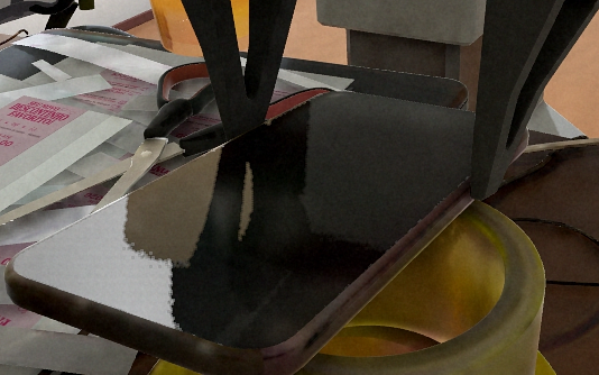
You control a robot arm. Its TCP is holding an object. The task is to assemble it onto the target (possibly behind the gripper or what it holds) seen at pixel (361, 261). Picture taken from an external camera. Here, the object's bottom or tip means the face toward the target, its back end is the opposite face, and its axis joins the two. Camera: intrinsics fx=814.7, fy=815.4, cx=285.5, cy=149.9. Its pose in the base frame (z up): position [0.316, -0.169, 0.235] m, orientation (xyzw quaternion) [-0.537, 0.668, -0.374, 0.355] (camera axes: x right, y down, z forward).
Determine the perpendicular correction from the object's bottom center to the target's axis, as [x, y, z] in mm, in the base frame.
[-15.6, -9.4, 0.0]
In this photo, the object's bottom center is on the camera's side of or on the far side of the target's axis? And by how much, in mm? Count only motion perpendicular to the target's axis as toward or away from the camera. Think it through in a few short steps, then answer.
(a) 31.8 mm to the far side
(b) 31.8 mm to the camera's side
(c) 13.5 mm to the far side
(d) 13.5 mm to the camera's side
Bottom at x=313, y=205, target at x=361, y=261
Gap along the axis ≈ 10.1 mm
Pushed straight on, it lands at x=315, y=235
Its miss has a component of 27.9 px away from the camera
Scale that way ≈ 2.07 px/mm
Offset = 27.9 / 2.07 = 13.5 mm
So: c
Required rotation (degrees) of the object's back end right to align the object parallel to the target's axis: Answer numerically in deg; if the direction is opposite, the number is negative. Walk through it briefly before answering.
Bottom at x=313, y=205
10 mm back along its center line: x=314, y=173
If it were straight, that would be at x=311, y=175
The difference has a component of 2.4 px right
At about 3.63 px/mm, that's 2.4 / 3.63 = 0.7 mm
Its back end leans asin(0.7 / 10) = 4° that way, so its bottom points left
So: -4
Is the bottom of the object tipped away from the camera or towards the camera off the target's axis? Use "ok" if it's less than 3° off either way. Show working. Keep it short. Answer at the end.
Bottom at x=313, y=205
10 mm back along its center line: x=314, y=173
If it were straight, that would be at x=311, y=175
The difference has a component of 1.9 px away from the camera
At about 1.8 px/mm, that's 1.9 / 1.8 = 1.1 mm
Its back end leans asin(1.1 / 10) = 6° that way, so its bottom points towards the camera
So: towards
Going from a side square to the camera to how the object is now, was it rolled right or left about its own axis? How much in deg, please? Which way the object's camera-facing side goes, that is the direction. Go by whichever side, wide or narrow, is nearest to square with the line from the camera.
left, 30°
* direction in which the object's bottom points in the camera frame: [0.00, 0.93, 0.37]
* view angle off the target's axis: 54°
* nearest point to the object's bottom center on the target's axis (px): x=360, y=230
